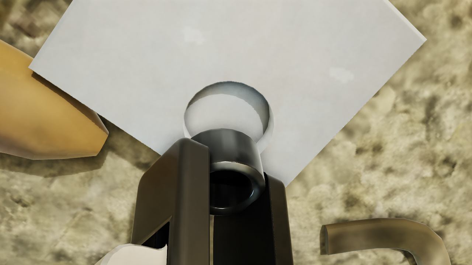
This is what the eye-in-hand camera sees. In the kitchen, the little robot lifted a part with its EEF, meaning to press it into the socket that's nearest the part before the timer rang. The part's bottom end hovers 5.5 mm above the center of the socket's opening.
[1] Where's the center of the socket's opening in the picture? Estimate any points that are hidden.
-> [229, 125]
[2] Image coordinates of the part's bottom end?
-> [220, 155]
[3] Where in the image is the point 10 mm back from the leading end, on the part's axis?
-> [223, 186]
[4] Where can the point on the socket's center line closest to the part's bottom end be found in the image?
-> [230, 133]
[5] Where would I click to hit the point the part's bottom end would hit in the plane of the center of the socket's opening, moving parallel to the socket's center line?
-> [219, 146]
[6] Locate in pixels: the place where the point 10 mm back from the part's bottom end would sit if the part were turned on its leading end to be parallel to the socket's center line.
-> [222, 174]
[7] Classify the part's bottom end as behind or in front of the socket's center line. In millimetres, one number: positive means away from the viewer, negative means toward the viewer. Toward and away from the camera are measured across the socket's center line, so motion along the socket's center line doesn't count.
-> 5.7
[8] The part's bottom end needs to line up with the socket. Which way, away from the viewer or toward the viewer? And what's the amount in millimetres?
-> toward, 5.7 mm
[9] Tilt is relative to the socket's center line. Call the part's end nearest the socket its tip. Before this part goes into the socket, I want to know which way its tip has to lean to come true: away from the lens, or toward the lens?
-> Away from the lens
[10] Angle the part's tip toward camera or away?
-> away
